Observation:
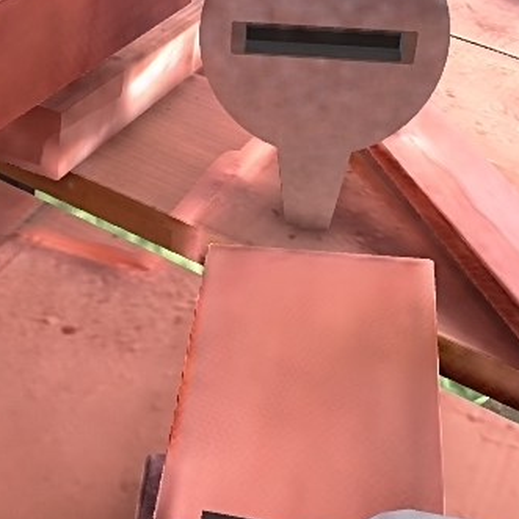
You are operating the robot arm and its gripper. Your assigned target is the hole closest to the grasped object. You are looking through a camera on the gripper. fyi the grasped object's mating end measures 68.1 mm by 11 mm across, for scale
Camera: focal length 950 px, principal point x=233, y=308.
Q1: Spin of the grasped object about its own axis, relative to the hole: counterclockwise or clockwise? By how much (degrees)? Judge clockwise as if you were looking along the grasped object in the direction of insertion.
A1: 0 degrees
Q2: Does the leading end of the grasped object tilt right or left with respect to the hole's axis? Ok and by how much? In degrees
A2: 1 degree right
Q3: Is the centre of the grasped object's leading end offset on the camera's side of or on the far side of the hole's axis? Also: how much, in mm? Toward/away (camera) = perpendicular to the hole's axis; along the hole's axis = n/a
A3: 10.0 mm to the far side
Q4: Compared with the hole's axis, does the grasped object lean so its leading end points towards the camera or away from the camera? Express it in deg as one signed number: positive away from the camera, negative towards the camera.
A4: -5
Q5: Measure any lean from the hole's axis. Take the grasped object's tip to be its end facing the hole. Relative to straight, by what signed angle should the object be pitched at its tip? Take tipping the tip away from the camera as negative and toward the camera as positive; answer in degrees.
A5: -5°
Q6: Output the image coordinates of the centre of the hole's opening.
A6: x=323, y=42
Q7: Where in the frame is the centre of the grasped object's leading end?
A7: x=319, y=263
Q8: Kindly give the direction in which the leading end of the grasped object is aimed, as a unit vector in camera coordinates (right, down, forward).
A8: [0.10, -0.65, 0.75]
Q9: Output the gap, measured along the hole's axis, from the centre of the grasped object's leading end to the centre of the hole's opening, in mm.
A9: 162.6
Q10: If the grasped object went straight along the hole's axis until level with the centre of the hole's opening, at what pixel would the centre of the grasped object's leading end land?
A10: x=322, y=64
